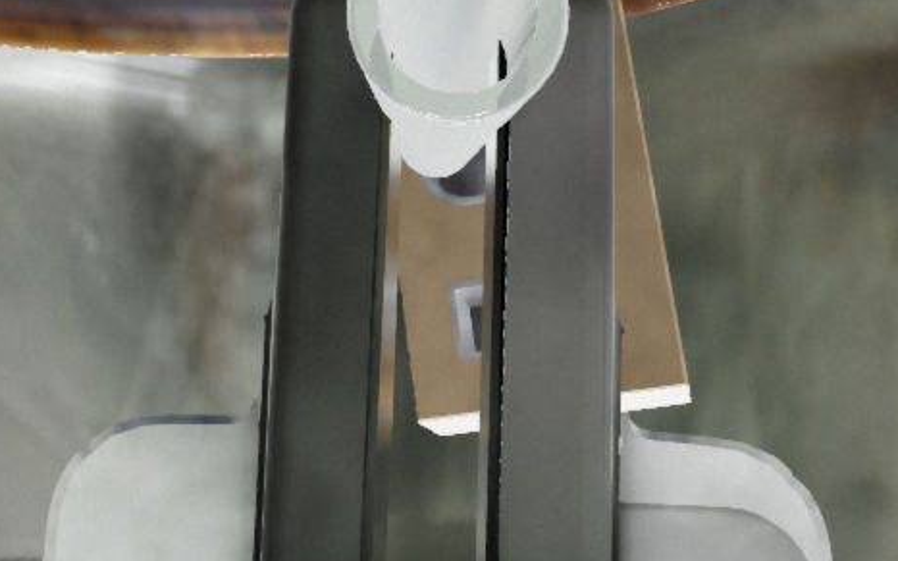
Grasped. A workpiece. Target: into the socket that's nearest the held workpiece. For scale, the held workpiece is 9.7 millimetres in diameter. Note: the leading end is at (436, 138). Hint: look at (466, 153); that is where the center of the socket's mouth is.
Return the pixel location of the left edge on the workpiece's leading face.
(397, 140)
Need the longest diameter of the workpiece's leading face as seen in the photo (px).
78 px
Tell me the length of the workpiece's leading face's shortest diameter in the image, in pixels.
77 px
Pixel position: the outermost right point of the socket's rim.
(511, 151)
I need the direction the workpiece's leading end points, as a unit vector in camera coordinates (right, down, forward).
[0.07, 0.12, 0.99]
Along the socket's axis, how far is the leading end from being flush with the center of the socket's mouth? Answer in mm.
Hard to tell when looking along the axis: probably 0 to 18 mm. A side view would settle it.
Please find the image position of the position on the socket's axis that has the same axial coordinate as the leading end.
(459, 139)
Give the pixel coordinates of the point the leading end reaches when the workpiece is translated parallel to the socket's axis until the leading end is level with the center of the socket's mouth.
(444, 152)
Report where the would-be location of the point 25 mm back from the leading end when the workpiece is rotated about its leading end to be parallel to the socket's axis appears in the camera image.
(407, 90)
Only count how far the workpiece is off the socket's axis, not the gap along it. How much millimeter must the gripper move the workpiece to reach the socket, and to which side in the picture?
3 mm to the right
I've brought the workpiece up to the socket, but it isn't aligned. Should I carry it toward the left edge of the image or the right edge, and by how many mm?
The right edge, 3 mm
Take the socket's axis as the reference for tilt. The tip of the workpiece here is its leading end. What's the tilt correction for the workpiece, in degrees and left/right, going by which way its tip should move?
8° right
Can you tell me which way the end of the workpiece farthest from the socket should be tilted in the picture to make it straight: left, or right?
Left
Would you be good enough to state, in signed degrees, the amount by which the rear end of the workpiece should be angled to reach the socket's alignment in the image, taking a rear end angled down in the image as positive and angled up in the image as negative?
-11°
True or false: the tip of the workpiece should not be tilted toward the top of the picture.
True
